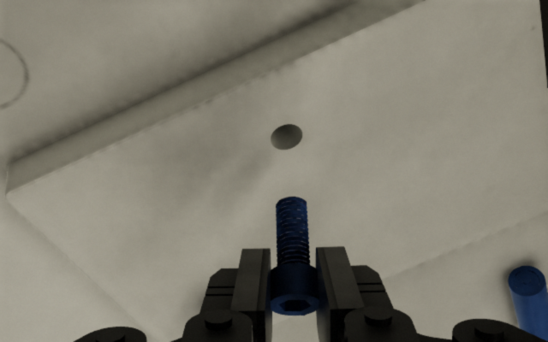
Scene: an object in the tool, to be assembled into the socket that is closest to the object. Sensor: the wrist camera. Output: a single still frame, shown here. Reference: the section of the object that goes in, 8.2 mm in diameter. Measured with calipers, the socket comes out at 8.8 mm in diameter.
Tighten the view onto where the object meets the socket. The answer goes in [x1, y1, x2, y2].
[180, 102, 420, 342]
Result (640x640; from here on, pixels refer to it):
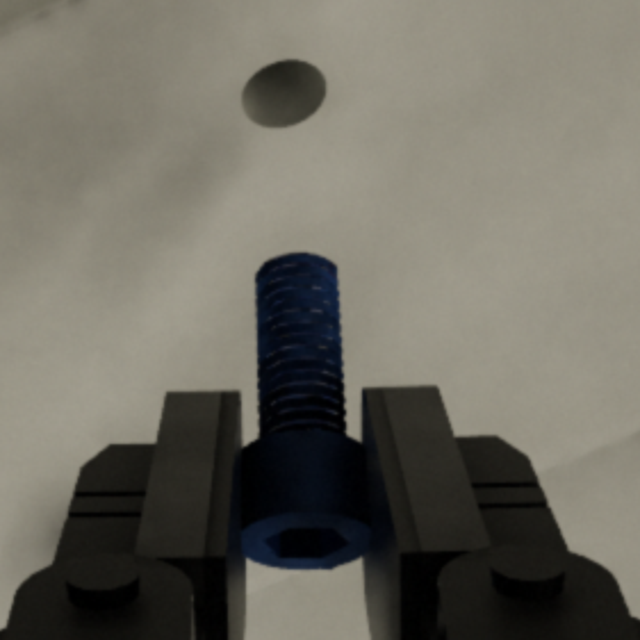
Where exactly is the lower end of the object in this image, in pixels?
[296, 271]
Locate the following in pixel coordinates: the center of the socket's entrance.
[284, 95]
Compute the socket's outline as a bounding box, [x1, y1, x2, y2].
[242, 61, 325, 128]
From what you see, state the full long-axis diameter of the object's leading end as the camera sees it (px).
83 px
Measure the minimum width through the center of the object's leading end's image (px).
44 px
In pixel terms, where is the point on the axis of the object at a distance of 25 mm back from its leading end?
[304, 506]
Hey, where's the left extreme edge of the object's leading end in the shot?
[255, 277]
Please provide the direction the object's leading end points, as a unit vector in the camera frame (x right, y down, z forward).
[-0.01, -0.81, 0.58]
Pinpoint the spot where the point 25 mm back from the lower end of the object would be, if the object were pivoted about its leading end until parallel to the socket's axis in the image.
[363, 470]
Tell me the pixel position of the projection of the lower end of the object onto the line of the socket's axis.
[333, 228]
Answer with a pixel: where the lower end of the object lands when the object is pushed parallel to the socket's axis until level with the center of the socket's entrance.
[251, 136]
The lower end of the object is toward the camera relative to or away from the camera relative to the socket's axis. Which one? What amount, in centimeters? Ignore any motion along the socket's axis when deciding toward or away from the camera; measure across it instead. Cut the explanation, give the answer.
Away, 0.4 cm
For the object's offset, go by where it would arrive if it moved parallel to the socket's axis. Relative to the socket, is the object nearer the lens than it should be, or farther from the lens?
Farther
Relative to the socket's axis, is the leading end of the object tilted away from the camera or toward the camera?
Toward
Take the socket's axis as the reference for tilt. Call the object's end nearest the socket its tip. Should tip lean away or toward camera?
away
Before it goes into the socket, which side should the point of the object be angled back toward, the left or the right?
It should be angled back toward the left.
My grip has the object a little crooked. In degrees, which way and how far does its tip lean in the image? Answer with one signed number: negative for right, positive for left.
-14°
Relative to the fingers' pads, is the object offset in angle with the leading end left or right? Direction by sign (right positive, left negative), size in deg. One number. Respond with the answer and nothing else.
0
